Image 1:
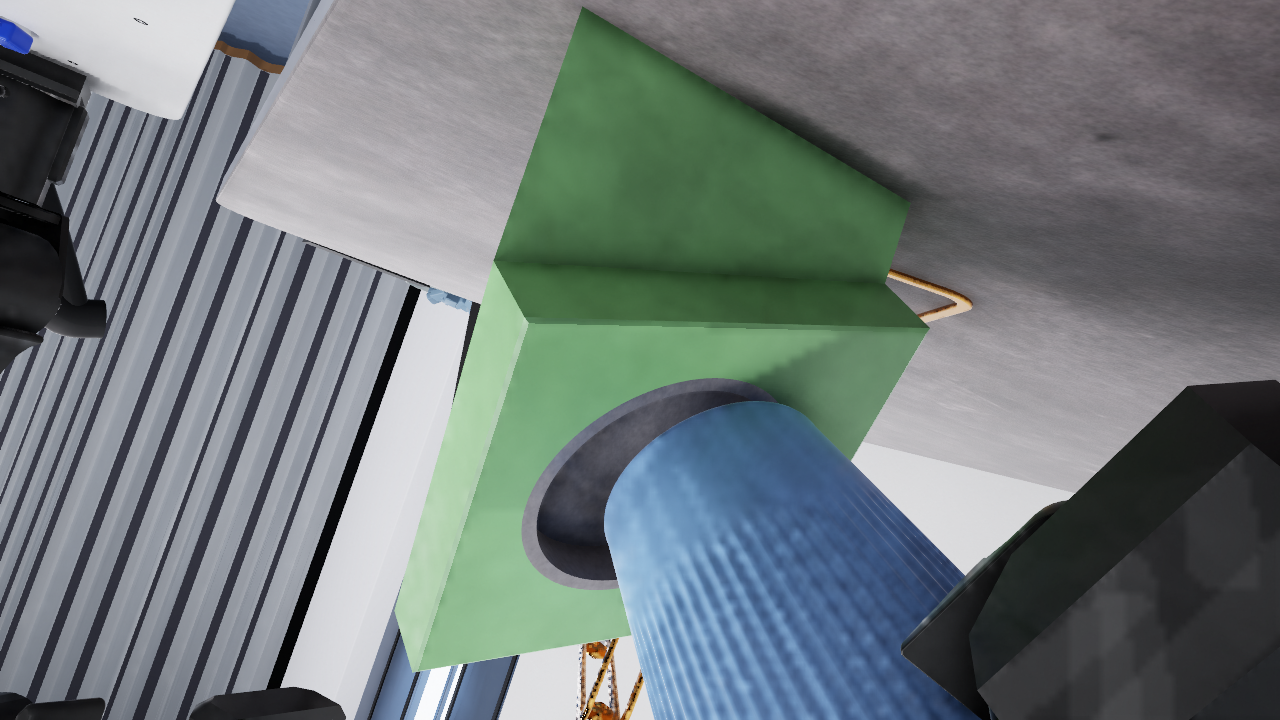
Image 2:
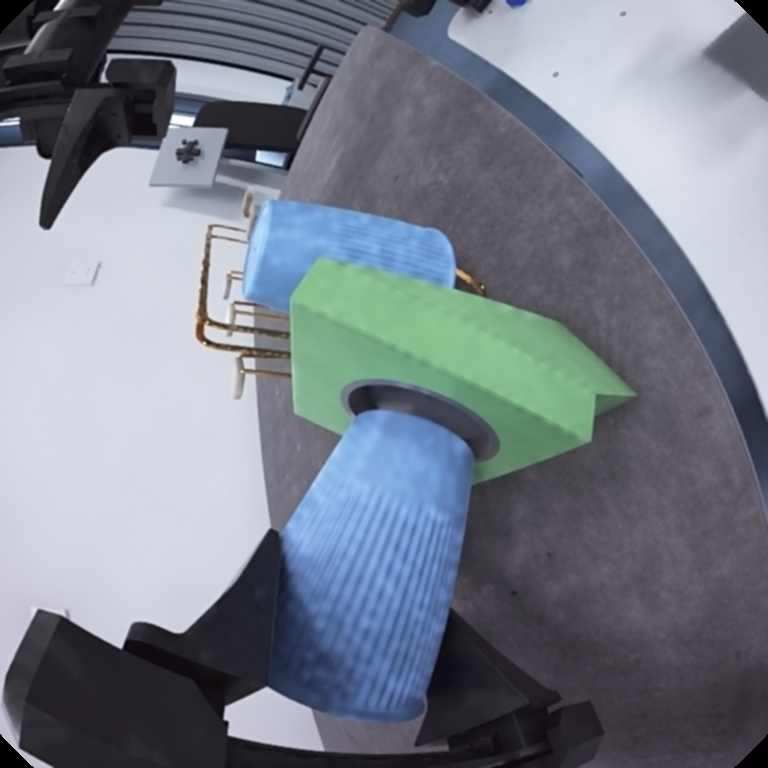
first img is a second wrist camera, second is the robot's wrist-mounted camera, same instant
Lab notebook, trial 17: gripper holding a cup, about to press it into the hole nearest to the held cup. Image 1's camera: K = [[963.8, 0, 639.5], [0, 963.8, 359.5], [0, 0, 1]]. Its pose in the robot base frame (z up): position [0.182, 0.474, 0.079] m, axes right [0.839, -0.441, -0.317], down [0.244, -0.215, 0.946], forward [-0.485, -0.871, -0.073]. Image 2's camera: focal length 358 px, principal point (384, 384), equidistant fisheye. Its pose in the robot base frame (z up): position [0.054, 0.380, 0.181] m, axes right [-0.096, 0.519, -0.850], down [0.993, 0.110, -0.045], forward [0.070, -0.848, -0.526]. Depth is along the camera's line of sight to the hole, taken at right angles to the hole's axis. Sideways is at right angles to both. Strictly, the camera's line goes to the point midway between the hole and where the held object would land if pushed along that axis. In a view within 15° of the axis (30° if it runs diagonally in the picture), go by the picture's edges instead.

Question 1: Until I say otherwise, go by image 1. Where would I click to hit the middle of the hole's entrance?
(661, 491)
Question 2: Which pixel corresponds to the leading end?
(712, 487)
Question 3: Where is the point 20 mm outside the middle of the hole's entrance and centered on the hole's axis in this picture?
(698, 554)
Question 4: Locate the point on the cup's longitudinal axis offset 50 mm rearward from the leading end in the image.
(811, 657)
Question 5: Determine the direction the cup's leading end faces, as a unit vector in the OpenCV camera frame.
[-0.35, -0.61, 0.71]
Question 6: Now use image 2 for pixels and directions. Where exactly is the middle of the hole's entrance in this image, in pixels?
(417, 427)
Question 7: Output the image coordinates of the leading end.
(413, 443)
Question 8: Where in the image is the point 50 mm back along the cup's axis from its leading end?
(373, 548)
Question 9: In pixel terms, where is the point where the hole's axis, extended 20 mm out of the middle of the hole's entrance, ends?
(400, 471)
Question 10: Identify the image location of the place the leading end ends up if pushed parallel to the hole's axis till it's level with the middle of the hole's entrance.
(415, 438)
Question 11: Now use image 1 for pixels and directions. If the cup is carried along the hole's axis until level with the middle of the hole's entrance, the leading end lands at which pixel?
(708, 479)
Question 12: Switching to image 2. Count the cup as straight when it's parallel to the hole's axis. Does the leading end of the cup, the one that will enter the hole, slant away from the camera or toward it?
away
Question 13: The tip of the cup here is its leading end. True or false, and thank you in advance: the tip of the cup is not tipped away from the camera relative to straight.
False
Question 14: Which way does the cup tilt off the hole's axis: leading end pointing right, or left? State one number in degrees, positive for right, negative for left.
-1
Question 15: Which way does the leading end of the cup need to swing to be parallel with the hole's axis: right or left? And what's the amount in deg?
Right, 1 deg
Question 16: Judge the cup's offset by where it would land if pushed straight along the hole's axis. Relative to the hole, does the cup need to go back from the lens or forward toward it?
Forward toward the lens, 13 mm.
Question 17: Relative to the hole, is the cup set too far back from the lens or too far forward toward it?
Too far back from the lens, 13 mm.
